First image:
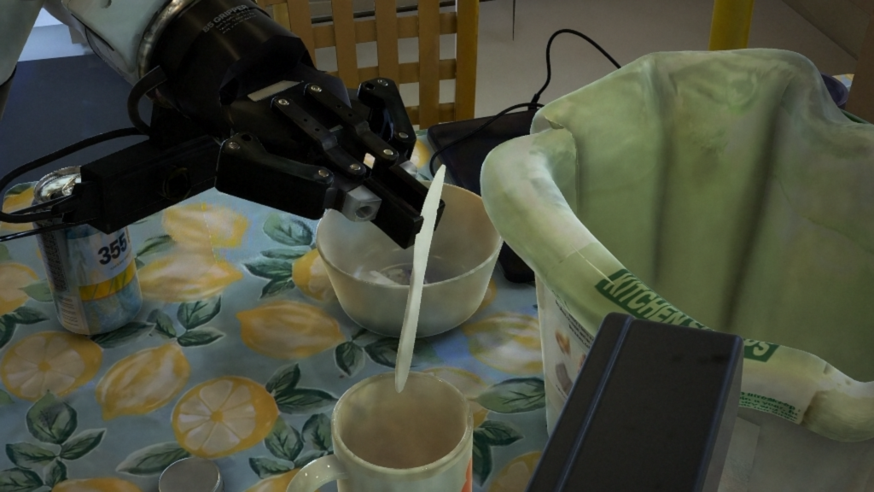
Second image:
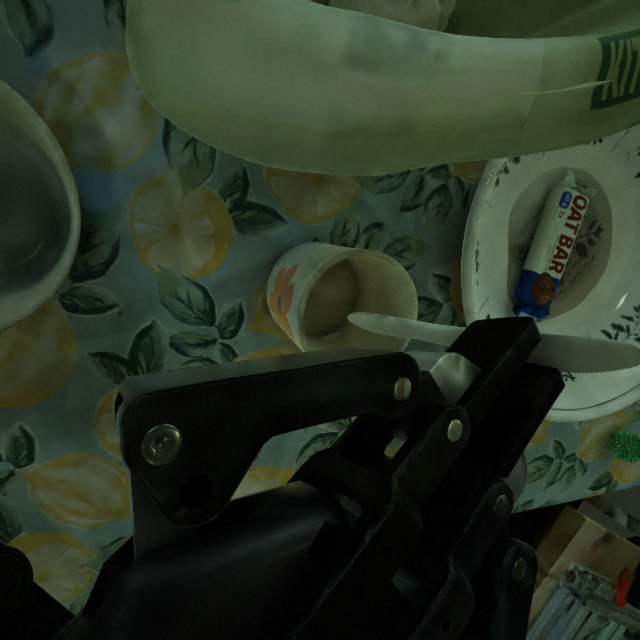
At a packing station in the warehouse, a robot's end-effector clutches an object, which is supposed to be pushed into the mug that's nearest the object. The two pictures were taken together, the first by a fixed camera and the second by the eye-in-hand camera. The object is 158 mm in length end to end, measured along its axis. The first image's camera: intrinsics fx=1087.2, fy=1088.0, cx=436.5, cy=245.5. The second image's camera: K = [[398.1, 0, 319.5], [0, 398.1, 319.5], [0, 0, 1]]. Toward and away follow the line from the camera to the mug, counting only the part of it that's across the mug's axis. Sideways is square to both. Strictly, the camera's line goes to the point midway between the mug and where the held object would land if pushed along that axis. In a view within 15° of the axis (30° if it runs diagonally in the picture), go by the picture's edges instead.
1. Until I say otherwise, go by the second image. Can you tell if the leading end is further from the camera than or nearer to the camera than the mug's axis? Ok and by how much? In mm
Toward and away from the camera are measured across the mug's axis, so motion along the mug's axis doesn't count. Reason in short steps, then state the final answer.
The second image: leading end at [348, 318], mug at [361, 316]
The first image: leading end at [399, 392], mug at [402, 419]
Let g be the gap along the axis, d the offset away from the second image's camera, and s the offset downward in the second image
s ≈ 4.6 mm
In the second image it looks -6.2 mm out along the axis: 0.46 g + 0.89 d - 0.02 s = -6.2
In the first image it looks 16.0 mm out along the axis: 0.71 g - 0.68 d + 0.2 s = 16.0
Solving: g = 9.8 mm, d = -11.9 mm
So: 11.9 mm nearer
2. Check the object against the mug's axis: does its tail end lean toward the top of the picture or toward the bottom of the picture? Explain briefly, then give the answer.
Leading end at [348, 318]
50 mm back along its center line: [394, 325]
If it were straight, that would be at [389, 341]
The difference has a component of 16.0 px toward the top of the picture
At about 2.1 px/mm, that's 16.0 / 2.1 = 7.6 mm
Its tail end leans asin(7.6 / 50) = 9° that way, so its leading end points toward the bottom of the picture
So: up
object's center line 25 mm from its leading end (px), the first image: [404, 360]
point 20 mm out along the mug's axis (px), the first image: [401, 394]
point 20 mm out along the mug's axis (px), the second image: [375, 324]
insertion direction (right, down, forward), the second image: [-0.32, -0.22, 0.92]
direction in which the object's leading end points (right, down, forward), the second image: [-0.37, -0.07, 0.93]
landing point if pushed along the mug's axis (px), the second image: [342, 315]
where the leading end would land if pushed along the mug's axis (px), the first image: [399, 404]
